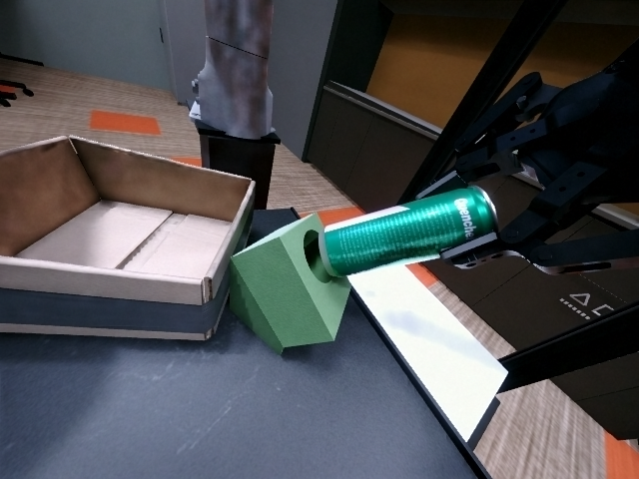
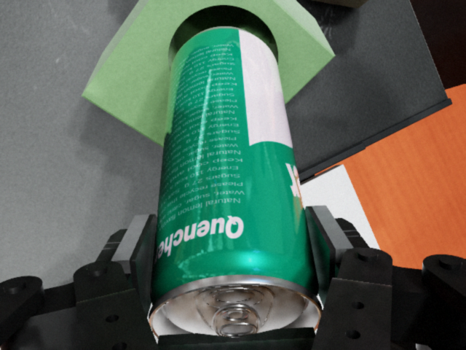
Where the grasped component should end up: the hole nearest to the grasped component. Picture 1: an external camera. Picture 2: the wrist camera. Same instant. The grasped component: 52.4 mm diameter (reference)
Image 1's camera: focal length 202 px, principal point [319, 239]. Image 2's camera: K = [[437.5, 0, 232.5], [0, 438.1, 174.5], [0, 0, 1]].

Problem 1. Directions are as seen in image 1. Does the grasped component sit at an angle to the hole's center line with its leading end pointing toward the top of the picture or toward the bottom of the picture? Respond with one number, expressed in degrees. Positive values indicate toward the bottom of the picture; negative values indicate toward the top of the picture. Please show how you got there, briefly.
Leading end at [326, 252]
50 mm back along its center line: [377, 240]
If it were straight, that would be at [374, 236]
The difference has a component of 5.1 px toward the bottom of the picture
At about 1.1 px/mm, that's 5.1 / 1.1 = 4.6 mm
Its rear end leans asin(4.6 / 50) = 5° that way, so its leading end points toward the top of the picture
Final answer: -5

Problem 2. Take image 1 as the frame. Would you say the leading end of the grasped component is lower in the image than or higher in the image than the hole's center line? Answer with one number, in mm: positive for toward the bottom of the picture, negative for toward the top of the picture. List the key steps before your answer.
Leading end at [326, 252], hole at [319, 255]
Gap along the axis ≈ 8.5 mm
Pushed straight in, it lands at [319, 255]
Its miss has a component of 0.4 px toward the top of the picture
Scale that way ≈ 0.98 px/mm
Offset = 0.4 / 0.98 = 0.4 mm
Final answer: -0.4

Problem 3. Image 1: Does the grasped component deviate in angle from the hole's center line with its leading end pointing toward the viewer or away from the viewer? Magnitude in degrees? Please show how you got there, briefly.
If it were straight, the grasped component would be seen about 66° from end-on
It's seen about 74° from end-on
Its rear end leans 74 - 66 = 8° away from the viewer, so its leading end points toward the viewer
Final answer: 8 degrees toward

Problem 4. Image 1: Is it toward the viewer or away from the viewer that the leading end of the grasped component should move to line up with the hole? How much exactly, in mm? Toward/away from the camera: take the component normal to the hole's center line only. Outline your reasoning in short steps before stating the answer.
Image 1: leading end at [326, 252], hole at [319, 255]
Image 2: leading end at [224, 68], hole at [223, 61]
Let g be the gap along the axis, d the offset away from image 1's camera, and s the offset downward in image 1
s ≈ -0.4 mm
In image 1 it looks 7.6 mm out along the axis: 0.89 g + 0.45 d = 7.6
In image 2 it looks 3.2 mm out along the axis: 0.4 g + 0.79 d + 0.47 s = 3.2
Solving: g = 8.6 mm, d = 0.0 mm
Final answer: 0.0 mm

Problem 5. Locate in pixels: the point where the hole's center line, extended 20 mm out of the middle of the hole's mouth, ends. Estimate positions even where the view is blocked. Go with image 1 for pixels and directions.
[337, 249]

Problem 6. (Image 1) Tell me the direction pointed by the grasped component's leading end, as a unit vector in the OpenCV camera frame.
[-0.92, 0.24, 0.29]

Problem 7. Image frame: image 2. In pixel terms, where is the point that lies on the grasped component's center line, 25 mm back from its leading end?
[225, 99]

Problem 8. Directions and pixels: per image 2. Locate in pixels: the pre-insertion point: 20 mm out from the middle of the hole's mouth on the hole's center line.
[224, 78]

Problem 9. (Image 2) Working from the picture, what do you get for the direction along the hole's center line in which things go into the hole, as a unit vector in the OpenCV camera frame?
[-0.04, -0.62, 0.79]

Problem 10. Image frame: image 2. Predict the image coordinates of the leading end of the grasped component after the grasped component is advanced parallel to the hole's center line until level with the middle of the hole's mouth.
[223, 61]
